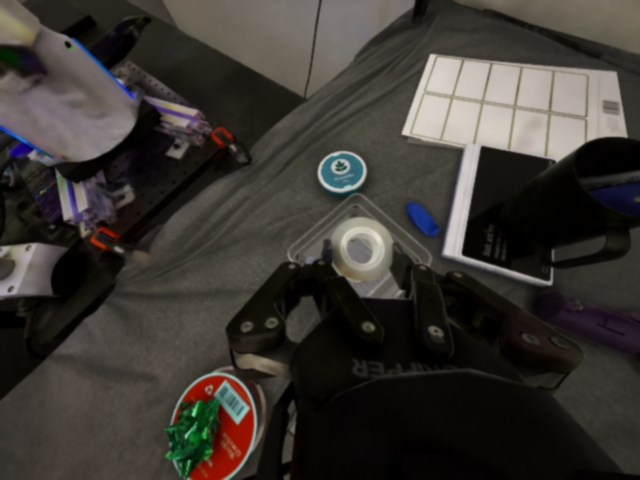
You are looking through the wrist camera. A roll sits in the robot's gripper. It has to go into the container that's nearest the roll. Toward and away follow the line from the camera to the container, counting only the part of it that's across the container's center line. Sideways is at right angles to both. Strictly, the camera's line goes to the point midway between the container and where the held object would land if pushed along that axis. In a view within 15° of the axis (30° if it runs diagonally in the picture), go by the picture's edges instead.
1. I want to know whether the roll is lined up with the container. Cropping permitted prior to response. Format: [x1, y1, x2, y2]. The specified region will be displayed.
[250, 130, 510, 390]
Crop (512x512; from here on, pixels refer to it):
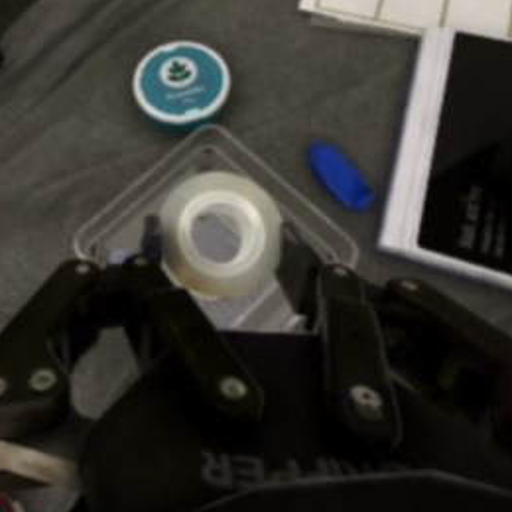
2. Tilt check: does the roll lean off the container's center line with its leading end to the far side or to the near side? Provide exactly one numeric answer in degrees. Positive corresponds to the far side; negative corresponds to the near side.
+4
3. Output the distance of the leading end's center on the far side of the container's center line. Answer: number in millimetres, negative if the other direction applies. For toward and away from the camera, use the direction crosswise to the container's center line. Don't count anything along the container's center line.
+2
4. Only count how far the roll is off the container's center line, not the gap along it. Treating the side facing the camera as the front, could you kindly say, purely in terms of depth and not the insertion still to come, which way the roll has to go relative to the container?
Toward the front
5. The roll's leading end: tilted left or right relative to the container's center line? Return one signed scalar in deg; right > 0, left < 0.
-7
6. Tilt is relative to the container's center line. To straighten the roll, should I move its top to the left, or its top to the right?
Top to the left
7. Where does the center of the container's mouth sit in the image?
[210, 246]
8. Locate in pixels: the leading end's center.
[212, 239]
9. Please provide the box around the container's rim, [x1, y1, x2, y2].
[70, 121, 362, 403]
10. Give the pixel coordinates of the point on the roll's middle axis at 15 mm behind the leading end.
[218, 233]
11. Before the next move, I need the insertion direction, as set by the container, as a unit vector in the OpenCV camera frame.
[0.10, 0.32, 0.94]
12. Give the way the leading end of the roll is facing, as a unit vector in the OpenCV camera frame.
[0.01, 0.22, 0.98]
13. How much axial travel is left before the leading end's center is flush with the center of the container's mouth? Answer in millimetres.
Unclear from this far: roughly 1 to 21 mm. A closer look would settle it.
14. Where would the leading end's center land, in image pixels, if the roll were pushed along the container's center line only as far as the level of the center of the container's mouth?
[211, 242]
